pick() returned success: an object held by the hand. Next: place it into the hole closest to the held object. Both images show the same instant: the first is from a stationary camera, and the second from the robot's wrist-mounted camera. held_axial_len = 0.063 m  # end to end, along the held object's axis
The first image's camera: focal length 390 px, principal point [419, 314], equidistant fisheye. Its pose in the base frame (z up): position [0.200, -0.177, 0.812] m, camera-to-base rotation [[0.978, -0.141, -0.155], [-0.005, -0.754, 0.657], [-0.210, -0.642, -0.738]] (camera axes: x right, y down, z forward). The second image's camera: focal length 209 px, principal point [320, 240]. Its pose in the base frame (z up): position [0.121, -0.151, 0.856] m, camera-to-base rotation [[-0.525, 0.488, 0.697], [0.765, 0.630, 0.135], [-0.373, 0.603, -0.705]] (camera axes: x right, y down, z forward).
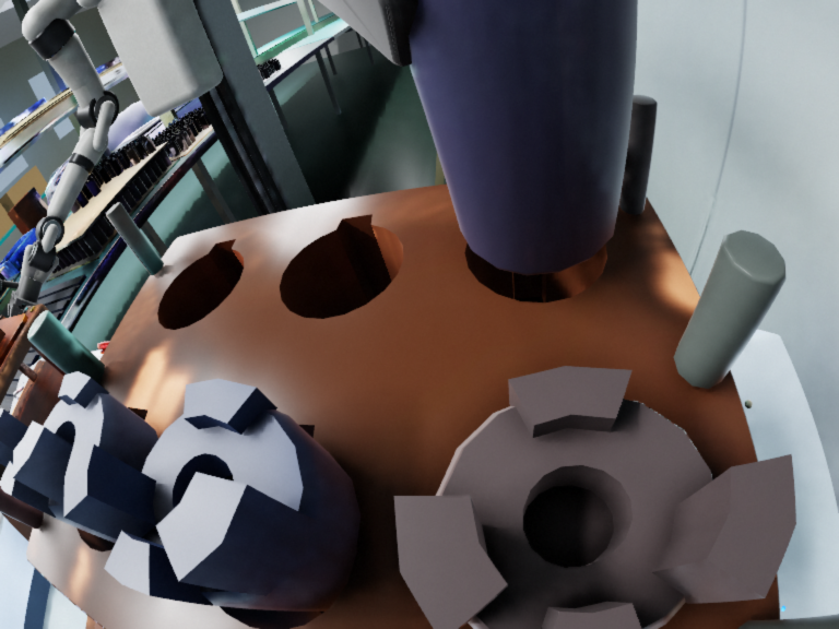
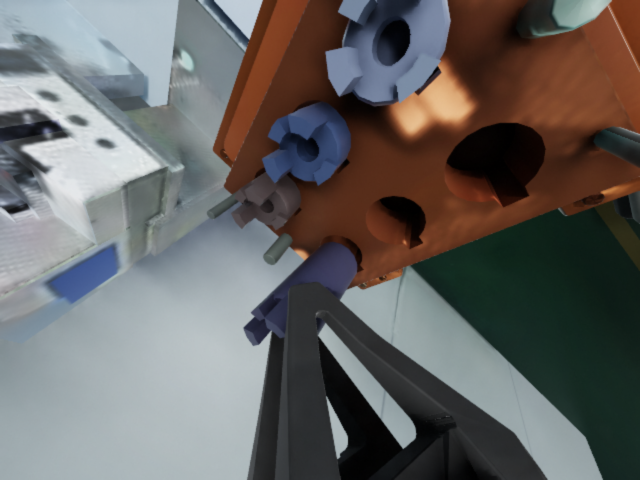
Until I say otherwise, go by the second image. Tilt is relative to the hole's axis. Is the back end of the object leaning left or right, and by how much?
Left, 9°
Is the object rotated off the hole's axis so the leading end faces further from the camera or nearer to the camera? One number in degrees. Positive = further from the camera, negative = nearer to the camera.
7
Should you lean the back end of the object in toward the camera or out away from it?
away
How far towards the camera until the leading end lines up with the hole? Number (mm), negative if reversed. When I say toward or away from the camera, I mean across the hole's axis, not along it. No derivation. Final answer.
-0.5
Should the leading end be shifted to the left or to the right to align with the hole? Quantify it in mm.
2.1 mm right
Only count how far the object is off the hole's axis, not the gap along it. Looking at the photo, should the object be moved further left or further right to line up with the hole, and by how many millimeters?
Further right, 2.1 mm
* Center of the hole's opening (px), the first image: [534, 240]
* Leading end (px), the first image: [537, 216]
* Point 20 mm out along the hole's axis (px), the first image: [531, 152]
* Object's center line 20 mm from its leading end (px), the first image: [531, 128]
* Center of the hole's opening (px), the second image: [342, 255]
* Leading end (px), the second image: [335, 261]
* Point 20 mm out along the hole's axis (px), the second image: [332, 277]
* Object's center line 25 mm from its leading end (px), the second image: [316, 285]
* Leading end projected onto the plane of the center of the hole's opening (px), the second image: [339, 253]
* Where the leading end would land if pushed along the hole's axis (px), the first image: [538, 247]
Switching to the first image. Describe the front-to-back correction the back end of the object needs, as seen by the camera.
Leaning away from the camera
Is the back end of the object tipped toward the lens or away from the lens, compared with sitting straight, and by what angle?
Toward the lens, 12°
